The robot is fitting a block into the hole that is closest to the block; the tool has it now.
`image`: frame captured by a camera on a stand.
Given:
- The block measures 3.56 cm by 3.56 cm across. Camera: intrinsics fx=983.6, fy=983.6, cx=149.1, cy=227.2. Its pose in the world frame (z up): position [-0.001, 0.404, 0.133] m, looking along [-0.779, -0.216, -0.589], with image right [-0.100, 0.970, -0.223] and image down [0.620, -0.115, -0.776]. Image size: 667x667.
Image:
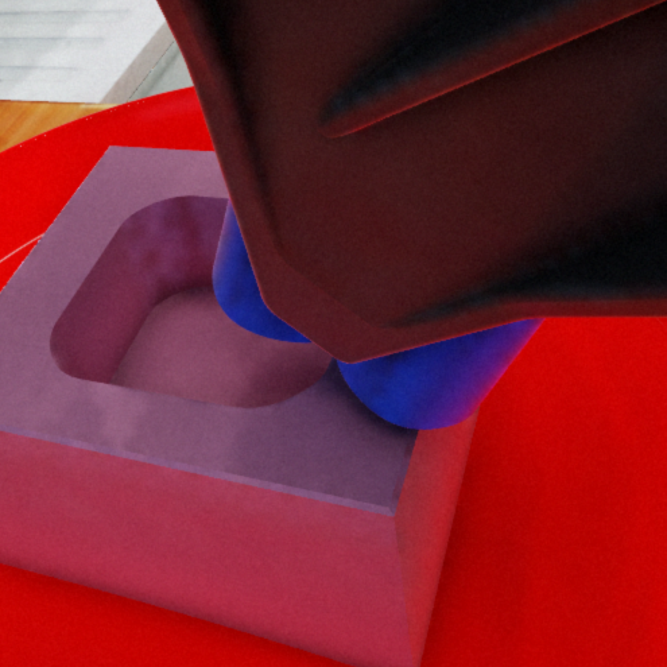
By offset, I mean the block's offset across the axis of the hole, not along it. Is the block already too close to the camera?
Yes

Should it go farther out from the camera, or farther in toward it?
Farther out from the camera, 13 mm.

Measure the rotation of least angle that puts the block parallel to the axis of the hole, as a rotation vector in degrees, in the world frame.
[19, -14, 0]

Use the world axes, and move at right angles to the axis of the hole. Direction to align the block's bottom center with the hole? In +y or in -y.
-y

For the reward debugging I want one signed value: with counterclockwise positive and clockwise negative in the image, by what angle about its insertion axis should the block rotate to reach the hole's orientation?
13°

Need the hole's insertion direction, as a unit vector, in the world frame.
[0.00, 0.00, -1.00]

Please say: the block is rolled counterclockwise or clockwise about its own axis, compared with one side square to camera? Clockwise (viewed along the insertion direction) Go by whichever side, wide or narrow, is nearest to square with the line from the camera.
Clockwise

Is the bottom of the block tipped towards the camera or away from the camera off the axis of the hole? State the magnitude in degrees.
Away, 17°

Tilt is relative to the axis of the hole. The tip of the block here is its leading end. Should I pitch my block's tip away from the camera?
No.

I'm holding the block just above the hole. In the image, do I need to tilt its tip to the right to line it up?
Yes

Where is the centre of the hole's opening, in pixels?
(212, 287)

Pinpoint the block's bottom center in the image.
(380, 273)

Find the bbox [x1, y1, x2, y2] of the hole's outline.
[23, 191, 389, 420]

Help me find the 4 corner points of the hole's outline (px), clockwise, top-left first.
(143, 191), (389, 211), (308, 420), (23, 368)

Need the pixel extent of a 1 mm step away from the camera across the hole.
4.5

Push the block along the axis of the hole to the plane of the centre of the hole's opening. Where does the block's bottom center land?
(385, 324)
